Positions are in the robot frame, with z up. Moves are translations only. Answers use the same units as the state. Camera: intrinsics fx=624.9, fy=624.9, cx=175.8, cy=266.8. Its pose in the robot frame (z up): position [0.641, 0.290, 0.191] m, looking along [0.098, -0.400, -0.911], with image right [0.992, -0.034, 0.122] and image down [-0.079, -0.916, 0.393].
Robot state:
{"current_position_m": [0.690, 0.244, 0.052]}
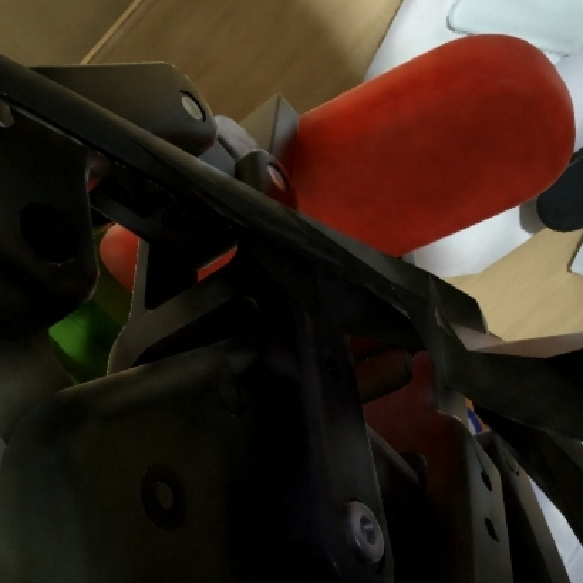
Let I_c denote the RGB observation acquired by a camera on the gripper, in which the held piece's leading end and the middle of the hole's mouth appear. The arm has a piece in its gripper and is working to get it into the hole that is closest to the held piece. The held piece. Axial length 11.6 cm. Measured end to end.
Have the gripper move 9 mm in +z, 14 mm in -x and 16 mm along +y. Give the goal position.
[0.676, 0.260, 0.061]

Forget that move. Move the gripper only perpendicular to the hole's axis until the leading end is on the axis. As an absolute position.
[0.676, 0.235, 0.078]
